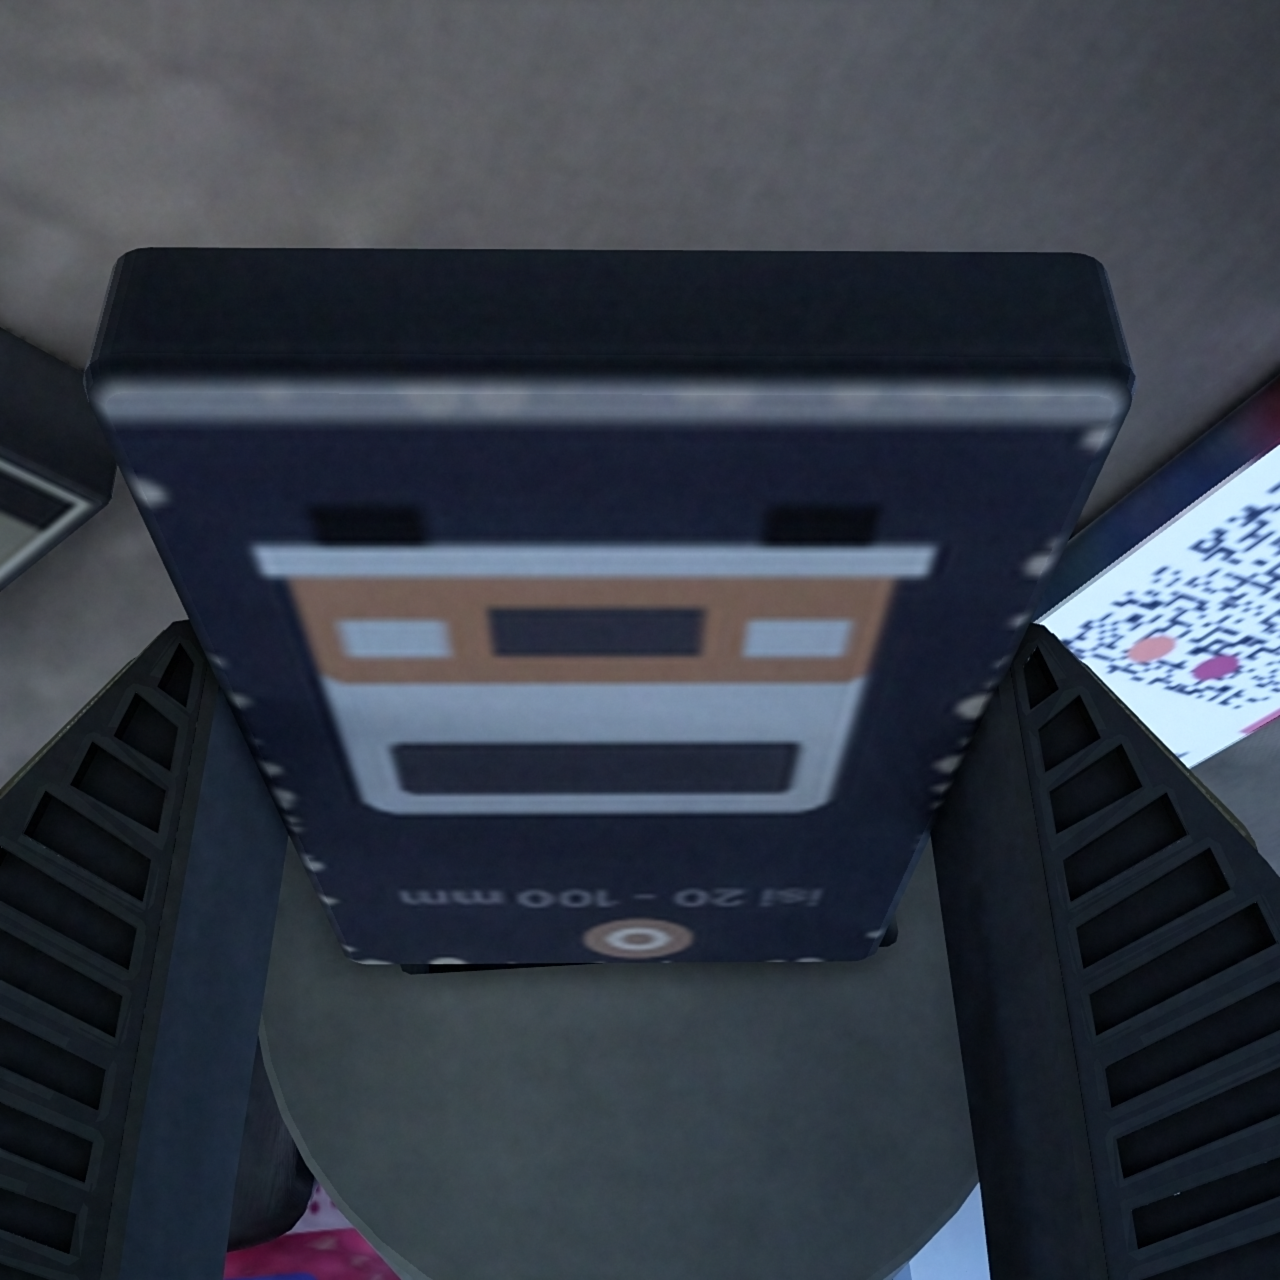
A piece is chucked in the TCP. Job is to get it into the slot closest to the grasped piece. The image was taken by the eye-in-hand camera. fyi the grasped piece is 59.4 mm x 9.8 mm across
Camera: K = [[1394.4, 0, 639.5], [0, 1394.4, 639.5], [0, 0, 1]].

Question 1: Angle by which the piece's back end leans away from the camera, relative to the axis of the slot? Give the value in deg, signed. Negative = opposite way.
-1
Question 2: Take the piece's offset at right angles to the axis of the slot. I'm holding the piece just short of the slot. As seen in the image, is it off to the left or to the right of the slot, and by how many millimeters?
To the left, 4.3 mm
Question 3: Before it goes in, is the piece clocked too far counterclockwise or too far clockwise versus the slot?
clockwise
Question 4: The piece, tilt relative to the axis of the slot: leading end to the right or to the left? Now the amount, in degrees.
Left, 1°
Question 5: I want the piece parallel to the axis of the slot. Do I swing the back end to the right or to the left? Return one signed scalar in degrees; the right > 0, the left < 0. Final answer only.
-1
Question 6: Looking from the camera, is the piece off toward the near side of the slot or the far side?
Near side
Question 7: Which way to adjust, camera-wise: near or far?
Far.
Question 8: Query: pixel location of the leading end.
x=611, y=925
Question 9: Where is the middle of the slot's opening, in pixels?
x=647, y=915
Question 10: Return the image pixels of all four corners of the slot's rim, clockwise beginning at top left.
x=401, y=885, x=885, y=858, x=900, y=945, x=398, y=975
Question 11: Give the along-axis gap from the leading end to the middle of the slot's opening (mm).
12.8 mm
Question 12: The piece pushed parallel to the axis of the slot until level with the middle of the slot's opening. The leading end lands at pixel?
x=613, y=964
